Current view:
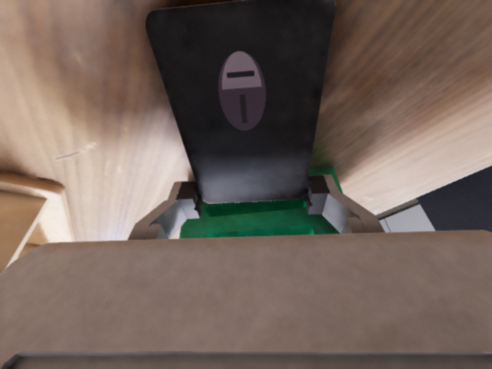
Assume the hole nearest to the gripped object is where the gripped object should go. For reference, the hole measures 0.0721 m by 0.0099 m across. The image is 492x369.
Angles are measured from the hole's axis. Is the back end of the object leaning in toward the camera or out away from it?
away
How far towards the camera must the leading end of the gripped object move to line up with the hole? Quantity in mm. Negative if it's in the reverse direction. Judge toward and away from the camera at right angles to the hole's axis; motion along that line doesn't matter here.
-1.5
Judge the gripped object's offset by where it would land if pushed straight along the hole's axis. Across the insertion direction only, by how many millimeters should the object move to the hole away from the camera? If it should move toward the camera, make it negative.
+1.5 mm
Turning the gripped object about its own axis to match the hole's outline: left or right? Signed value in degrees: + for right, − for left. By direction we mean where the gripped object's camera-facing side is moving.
1.3
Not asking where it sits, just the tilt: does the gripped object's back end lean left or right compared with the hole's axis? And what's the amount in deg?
5.3 degrees right
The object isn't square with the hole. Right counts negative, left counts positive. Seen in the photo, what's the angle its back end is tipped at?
-5.3°
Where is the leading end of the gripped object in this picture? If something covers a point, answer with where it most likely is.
(253, 200)
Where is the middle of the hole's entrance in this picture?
(254, 206)
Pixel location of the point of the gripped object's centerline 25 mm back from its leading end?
(250, 171)
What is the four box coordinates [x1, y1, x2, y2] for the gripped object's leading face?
[206, 195, 301, 204]
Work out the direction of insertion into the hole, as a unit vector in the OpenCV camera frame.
[0.14, 0.57, 0.81]
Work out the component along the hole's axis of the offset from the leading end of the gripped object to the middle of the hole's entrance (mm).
11.3
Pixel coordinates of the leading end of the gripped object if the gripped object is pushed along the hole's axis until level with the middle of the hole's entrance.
(255, 208)
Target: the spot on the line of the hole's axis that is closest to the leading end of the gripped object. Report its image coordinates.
(252, 198)
